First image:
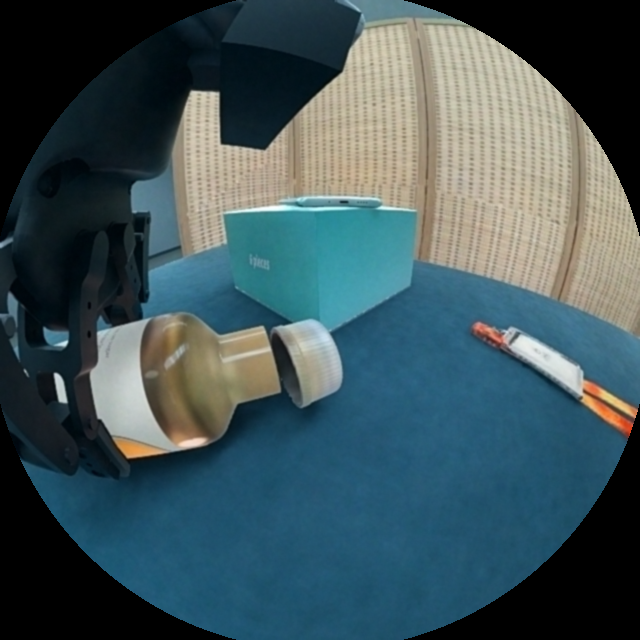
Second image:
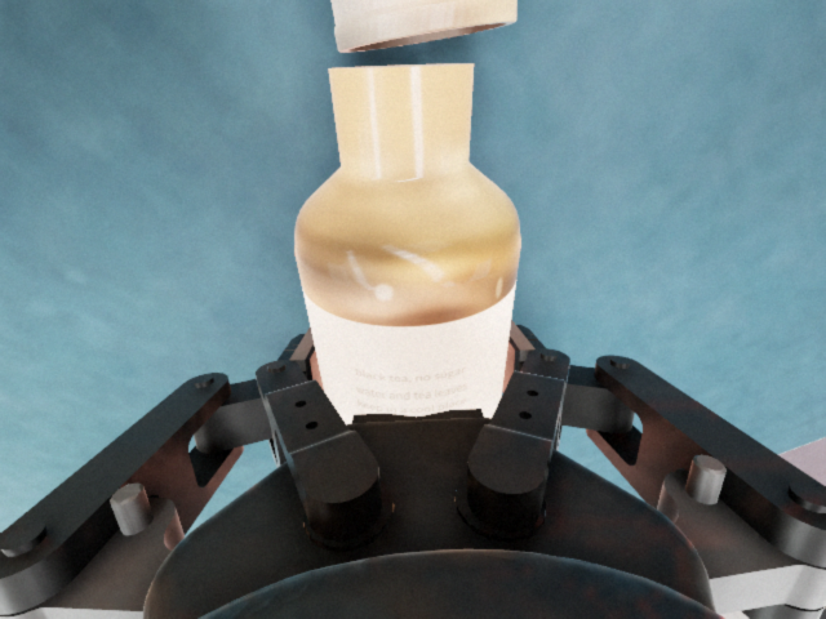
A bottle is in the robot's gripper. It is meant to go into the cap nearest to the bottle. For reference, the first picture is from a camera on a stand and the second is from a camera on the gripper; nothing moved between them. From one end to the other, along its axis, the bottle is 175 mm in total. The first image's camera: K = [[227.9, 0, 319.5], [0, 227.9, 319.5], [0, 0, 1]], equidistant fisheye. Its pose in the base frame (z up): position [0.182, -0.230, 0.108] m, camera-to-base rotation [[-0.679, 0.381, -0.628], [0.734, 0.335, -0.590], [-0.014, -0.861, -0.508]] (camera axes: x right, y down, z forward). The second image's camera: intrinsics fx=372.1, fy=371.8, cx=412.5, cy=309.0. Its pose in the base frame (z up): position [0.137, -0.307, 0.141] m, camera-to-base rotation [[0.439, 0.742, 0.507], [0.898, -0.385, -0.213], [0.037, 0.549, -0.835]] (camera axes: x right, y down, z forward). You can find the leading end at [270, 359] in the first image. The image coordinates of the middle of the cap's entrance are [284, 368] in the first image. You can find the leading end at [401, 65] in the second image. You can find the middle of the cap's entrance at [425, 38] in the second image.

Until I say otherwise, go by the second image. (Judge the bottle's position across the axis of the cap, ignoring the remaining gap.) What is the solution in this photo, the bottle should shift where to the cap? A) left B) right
B
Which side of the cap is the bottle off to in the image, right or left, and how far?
Left, 6 mm
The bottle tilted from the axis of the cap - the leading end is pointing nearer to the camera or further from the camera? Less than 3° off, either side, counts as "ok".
ok
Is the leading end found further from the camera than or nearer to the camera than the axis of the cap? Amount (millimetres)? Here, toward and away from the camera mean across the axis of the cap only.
3 mm nearer
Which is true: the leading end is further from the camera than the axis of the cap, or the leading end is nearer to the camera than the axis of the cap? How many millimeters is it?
3 mm nearer
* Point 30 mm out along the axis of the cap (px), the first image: [226, 387]
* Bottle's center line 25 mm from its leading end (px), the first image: [222, 371]
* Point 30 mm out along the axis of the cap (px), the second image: [437, 169]
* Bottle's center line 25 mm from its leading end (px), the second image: [405, 174]
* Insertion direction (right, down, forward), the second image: [-0.13, -0.83, -0.55]
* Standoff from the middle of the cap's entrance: 5 mm
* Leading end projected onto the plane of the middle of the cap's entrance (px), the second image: [398, 41]
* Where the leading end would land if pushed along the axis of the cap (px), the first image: [279, 356]
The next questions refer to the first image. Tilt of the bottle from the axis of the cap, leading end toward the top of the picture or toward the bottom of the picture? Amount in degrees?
4° down
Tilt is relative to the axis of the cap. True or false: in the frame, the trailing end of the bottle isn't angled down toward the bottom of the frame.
True
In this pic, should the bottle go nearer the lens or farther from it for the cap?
Nearer
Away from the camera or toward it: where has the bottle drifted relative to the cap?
Away from it
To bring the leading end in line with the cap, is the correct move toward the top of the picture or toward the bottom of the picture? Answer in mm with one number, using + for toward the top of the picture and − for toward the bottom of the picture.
-7
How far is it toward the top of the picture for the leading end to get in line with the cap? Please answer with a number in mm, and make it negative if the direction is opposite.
-7
